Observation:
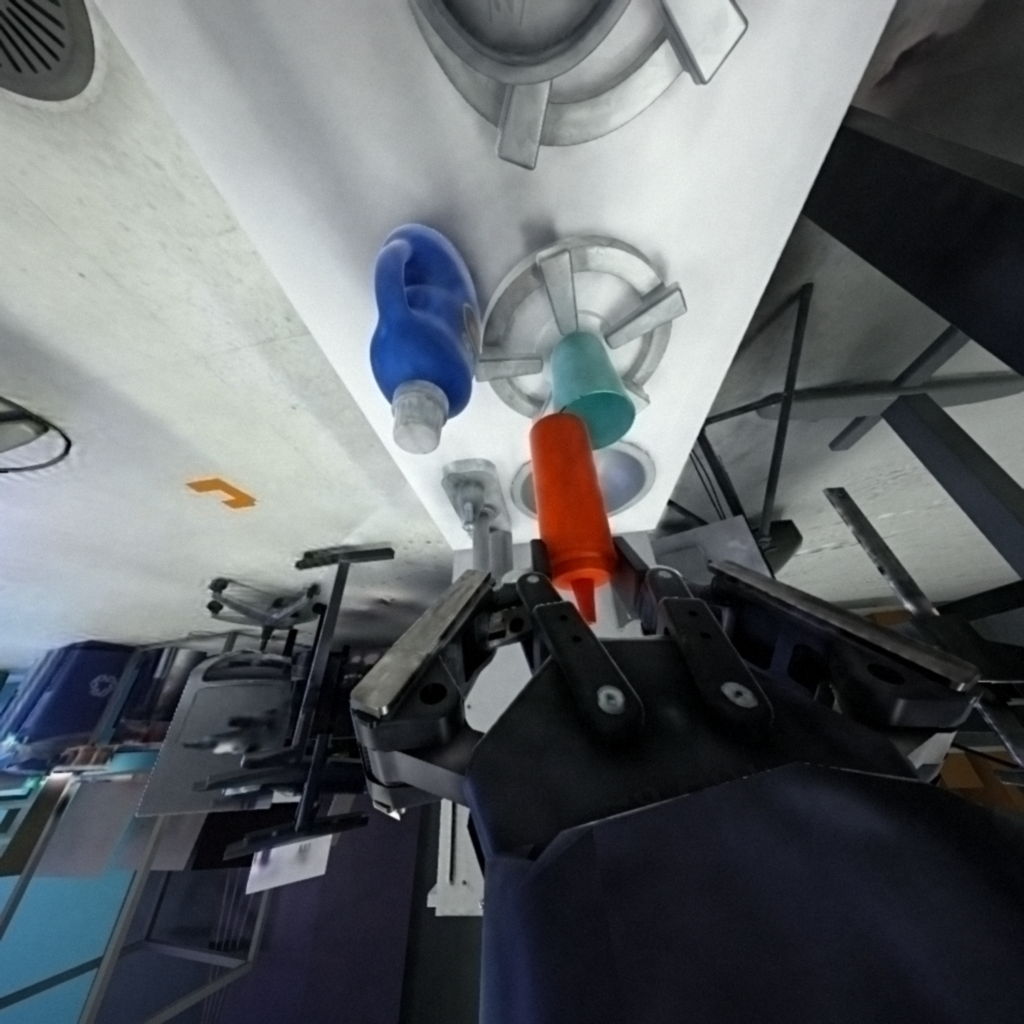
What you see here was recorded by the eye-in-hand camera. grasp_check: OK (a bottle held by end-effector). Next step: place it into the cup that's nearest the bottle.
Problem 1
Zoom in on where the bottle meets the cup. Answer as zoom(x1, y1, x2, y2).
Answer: zoom(350, 280, 730, 660)
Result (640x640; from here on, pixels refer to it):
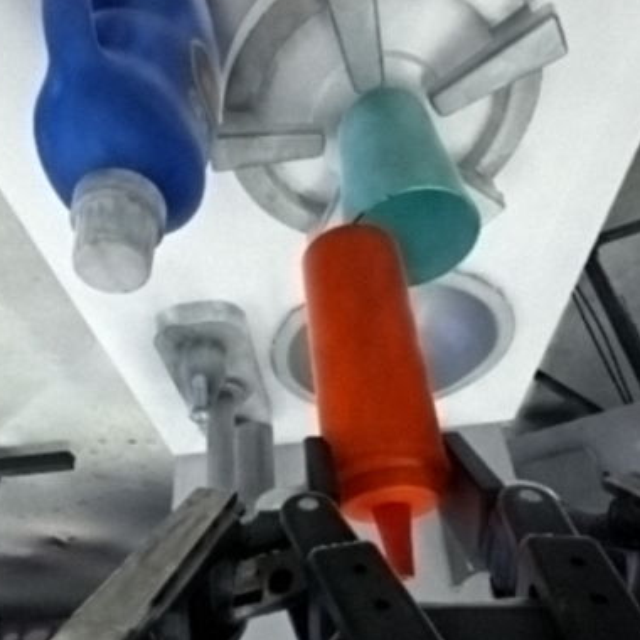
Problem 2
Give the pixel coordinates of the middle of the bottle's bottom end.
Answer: (349, 259)
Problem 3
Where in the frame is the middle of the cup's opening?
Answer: (410, 242)
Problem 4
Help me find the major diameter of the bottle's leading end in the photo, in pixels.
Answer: 100 px
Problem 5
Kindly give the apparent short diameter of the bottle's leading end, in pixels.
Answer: 70 px
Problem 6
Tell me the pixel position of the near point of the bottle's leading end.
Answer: (340, 223)
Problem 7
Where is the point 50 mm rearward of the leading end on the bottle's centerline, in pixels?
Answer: (369, 376)
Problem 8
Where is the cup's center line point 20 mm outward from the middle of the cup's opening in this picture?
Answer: (420, 284)
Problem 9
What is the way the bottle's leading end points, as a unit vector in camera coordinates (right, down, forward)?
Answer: [-0.05, -0.84, 0.54]
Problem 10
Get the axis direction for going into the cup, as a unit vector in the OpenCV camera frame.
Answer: [-0.05, -0.85, 0.53]
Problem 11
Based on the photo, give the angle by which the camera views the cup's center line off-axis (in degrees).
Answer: 46 deg
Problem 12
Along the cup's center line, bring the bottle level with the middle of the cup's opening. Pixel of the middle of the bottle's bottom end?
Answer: (348, 250)
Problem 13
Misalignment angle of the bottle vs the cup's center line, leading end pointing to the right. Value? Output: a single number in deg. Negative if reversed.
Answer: 0
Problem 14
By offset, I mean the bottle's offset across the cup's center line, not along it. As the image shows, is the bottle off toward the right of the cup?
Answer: No
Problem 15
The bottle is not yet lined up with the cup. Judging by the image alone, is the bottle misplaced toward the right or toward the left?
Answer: Toward the left
